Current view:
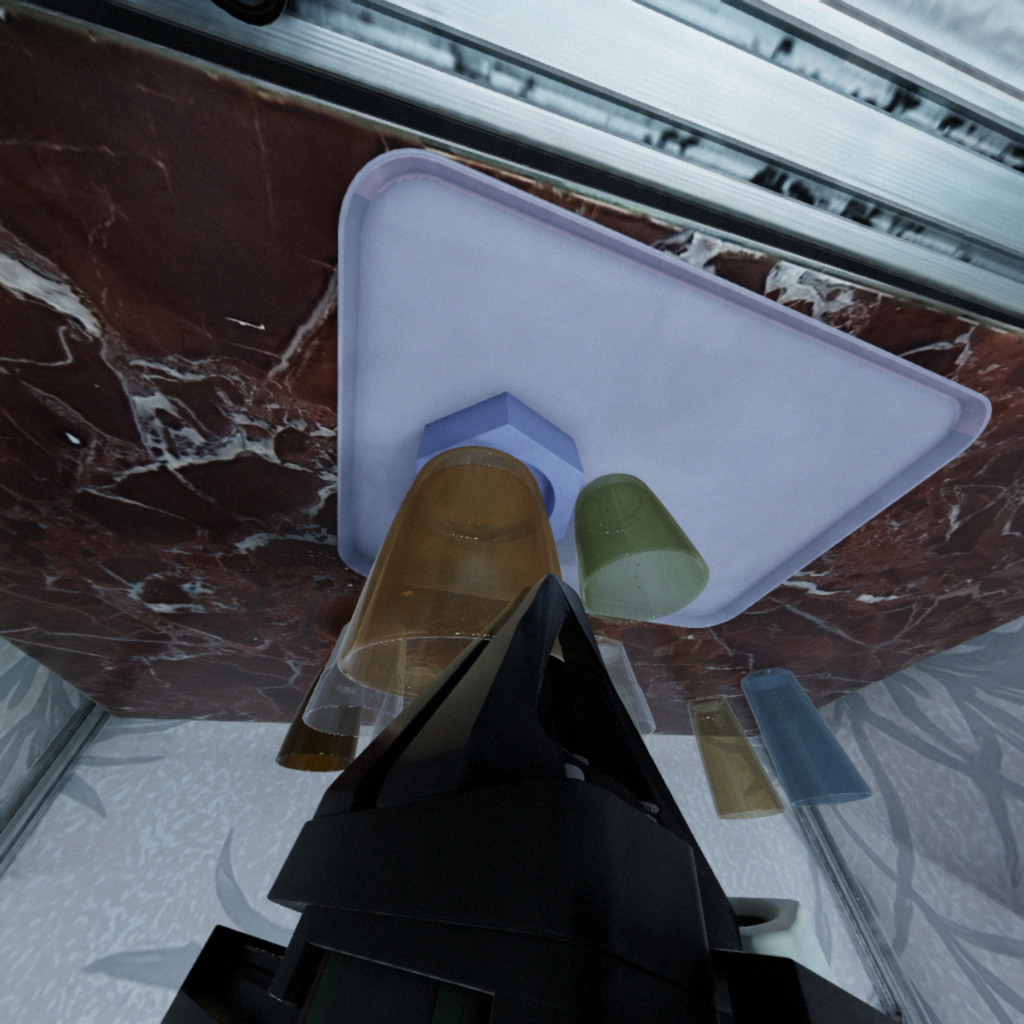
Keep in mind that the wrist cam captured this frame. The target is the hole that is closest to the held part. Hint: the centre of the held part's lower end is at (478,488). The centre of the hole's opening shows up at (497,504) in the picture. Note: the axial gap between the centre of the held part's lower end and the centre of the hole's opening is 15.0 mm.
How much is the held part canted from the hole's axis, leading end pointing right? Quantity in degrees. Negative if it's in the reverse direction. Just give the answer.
2.1
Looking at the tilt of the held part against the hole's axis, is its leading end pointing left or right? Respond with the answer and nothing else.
right
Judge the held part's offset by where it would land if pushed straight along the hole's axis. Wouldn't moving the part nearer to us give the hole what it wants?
No
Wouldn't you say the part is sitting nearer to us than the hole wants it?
Yes
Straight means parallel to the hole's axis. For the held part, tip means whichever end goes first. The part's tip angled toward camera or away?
toward
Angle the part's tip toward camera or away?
away
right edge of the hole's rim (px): (554,505)
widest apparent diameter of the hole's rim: 116 px
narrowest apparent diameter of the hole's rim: 86 px
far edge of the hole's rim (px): (495,543)
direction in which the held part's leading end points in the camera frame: [0.01, -0.77, 0.64]
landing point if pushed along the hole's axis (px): (479,471)
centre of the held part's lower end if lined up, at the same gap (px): (497,522)
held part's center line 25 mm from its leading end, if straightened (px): (476,522)
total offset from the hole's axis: 27 mm
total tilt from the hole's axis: 7.6°
